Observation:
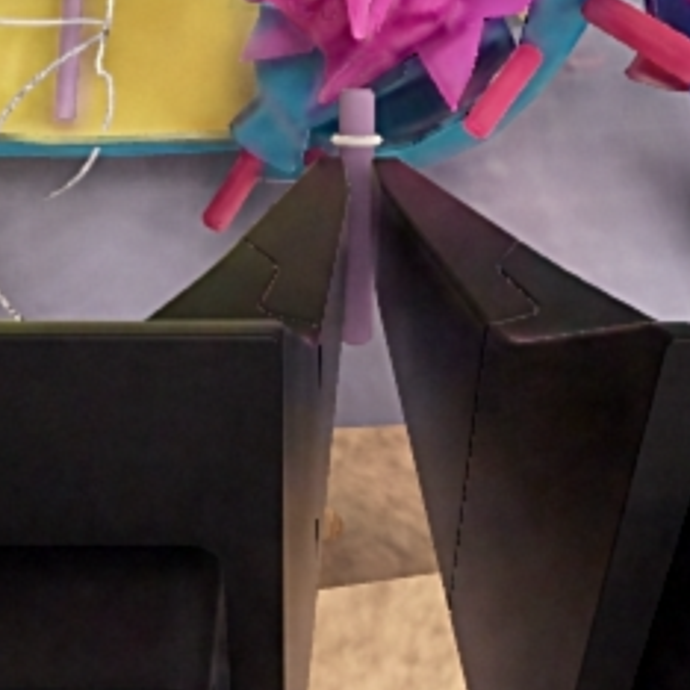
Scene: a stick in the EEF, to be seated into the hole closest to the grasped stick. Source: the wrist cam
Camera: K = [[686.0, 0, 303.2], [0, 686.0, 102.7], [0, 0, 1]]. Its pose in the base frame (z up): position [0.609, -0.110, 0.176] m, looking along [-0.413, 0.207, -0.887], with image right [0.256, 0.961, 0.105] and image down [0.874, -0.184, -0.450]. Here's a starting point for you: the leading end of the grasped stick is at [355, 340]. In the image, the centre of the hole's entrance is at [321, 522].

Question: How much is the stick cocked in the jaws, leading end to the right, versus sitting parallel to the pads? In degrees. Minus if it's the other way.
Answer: 0

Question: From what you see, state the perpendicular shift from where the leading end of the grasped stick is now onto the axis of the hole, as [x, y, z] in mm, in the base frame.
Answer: [2.9, -1.8, 4.9]

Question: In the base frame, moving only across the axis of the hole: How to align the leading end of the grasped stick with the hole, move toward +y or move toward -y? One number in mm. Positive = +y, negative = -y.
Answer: -1.8

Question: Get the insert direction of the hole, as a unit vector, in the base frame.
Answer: [0.75, -0.33, -0.57]

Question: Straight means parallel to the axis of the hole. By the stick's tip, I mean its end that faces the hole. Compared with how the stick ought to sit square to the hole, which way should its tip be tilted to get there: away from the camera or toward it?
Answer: Away from the camera

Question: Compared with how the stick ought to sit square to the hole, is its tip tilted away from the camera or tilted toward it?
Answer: Toward it

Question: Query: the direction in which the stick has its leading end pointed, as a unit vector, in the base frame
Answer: [0.86, -0.18, -0.47]

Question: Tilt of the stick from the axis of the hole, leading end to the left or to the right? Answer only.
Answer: right

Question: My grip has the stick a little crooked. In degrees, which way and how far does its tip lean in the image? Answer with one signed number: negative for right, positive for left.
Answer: -11°

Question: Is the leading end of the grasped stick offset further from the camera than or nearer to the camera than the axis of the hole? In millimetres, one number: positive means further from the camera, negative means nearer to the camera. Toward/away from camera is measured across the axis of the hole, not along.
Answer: 5.9

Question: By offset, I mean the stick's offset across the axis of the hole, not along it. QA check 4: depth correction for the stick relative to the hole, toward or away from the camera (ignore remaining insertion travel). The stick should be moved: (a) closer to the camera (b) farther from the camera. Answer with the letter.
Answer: a

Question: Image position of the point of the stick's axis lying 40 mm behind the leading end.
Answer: [356, 89]

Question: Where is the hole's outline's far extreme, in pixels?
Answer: [324, 506]

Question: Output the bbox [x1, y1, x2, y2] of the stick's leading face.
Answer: [338, 334, 372, 347]

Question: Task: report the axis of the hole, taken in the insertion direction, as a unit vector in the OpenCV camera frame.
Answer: [-0.18, 0.97, 0.13]

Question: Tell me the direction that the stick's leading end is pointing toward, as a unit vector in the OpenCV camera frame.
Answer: [0.00, 1.00, 0.02]

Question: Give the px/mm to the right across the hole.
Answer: 6.5

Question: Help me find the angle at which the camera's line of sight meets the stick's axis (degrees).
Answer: 70°

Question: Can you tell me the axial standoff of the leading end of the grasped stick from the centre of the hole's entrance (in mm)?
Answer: 27.3 mm

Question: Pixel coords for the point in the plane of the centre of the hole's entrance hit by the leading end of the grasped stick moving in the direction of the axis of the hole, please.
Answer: [323, 495]
